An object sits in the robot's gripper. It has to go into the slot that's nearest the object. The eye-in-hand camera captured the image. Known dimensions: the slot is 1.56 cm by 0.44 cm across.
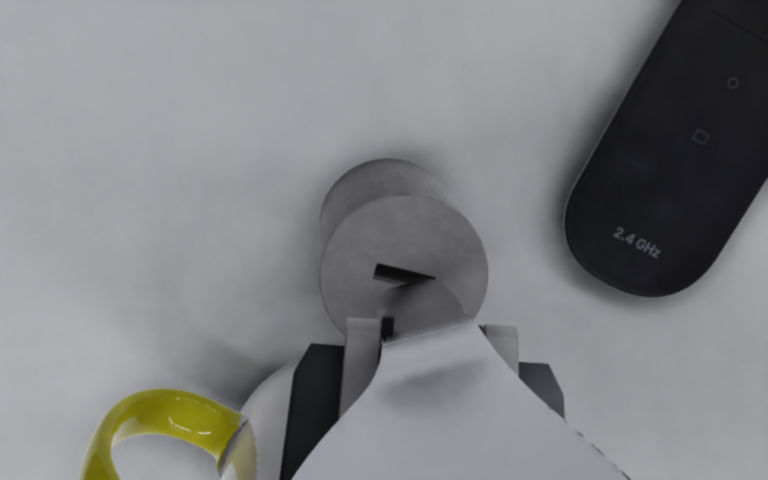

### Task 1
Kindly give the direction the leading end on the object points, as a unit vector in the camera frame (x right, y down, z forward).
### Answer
[0.01, -0.01, 1.00]

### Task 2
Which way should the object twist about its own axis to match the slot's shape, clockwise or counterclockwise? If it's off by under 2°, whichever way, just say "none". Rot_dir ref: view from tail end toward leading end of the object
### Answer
Clockwise

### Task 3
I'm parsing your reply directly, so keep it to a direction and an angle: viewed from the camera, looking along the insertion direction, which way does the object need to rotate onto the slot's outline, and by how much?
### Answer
clockwise 29°

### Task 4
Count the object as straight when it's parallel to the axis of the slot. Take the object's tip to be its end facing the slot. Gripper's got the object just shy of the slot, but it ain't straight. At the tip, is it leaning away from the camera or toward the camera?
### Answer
Away

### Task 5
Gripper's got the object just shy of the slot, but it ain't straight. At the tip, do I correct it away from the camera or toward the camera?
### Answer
Toward

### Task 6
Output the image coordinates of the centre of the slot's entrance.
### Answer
[404, 278]

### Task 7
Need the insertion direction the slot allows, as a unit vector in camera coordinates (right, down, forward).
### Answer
[-0.07, -0.24, 0.97]

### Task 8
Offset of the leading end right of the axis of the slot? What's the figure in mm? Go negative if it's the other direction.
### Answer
0.2

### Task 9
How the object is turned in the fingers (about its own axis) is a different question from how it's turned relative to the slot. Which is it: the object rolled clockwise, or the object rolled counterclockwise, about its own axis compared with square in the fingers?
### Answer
Counterclockwise

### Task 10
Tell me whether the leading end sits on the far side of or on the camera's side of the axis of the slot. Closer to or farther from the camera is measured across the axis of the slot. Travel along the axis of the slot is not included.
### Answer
Far side

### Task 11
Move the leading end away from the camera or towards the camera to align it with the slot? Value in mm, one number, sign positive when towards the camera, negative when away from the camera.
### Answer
3.0

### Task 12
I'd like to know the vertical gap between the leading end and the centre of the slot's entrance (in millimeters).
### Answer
1.3

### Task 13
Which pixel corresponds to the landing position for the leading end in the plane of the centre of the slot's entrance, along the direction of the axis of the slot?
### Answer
[408, 288]

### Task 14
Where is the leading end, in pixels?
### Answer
[409, 290]
